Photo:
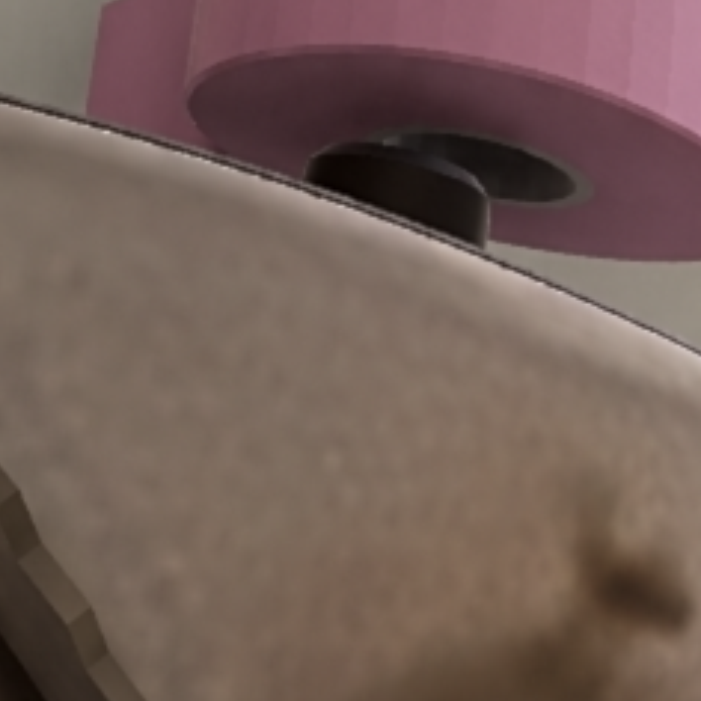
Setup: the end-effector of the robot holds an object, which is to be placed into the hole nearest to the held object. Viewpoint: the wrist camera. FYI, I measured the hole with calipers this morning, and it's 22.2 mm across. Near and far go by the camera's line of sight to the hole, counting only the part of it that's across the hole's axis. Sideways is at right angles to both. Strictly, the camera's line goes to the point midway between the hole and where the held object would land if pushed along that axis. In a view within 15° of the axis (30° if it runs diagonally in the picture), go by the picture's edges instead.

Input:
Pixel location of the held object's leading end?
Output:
[401, 164]

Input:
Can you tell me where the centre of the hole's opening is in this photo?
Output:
[477, 168]

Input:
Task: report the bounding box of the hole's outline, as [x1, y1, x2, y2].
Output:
[381, 132, 575, 201]

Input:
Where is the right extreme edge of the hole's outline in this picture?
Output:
[575, 191]

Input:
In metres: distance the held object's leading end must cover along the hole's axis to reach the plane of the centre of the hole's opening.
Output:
0.0040 m

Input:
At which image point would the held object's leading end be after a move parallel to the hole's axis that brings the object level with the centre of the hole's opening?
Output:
[406, 130]

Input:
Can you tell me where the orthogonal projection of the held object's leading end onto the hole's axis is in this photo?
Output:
[473, 201]

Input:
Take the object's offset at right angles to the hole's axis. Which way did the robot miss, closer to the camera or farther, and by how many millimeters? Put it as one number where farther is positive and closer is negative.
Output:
-8.7 mm

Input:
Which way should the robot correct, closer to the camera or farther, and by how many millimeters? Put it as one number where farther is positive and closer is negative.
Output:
+8.7 mm

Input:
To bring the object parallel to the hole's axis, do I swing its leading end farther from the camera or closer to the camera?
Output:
Farther

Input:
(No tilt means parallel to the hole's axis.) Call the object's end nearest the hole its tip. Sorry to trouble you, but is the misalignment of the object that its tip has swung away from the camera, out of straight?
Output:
No

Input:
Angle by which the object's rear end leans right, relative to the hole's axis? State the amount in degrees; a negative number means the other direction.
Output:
-1.2
